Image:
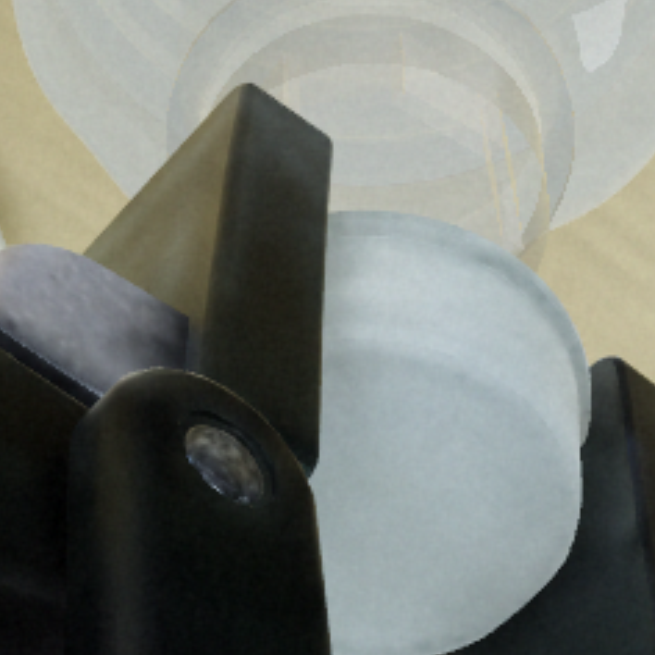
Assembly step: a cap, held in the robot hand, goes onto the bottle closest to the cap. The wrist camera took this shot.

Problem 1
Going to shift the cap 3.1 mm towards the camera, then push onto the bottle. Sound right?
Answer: Yes. It's already straight, so go ahead.
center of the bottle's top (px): (372, 224)
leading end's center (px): (369, 395)
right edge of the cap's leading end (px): (590, 396)
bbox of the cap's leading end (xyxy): [148, 207, 590, 563]
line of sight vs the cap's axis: 37°
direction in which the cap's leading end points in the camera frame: [0.01, -0.58, 0.82]
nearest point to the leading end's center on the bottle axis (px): (373, 356)
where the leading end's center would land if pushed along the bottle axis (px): (367, 261)
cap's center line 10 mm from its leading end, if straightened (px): (370, 491)
